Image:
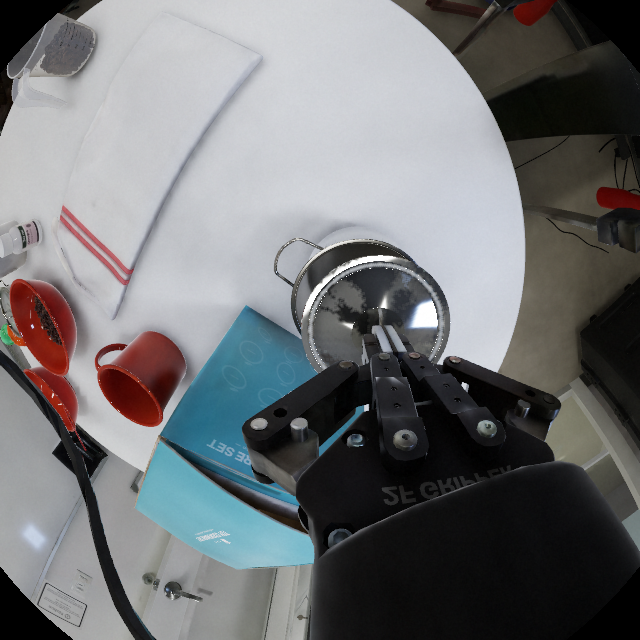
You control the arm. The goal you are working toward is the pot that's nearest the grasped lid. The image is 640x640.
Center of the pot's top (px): (361, 308)
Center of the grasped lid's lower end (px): (377, 330)
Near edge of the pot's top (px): (348, 239)
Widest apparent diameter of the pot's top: 140 px
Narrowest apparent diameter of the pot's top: 126 px
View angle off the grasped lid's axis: 23°
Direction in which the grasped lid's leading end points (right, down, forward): [0.06, -0.33, 0.94]
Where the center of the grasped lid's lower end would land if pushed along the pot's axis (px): (375, 321)

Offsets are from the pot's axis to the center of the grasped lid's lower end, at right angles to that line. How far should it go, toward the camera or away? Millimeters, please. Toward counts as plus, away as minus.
+11.2 mm

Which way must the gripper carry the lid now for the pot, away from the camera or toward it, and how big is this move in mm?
Toward the camera, 11.2 mm.

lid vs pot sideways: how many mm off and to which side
8.3 mm, right

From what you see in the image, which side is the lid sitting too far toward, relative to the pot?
The right

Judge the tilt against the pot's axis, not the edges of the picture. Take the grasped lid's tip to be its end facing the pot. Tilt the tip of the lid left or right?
Right

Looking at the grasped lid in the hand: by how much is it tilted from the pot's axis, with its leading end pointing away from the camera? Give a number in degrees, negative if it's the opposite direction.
+9

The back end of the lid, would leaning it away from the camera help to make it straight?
Yes
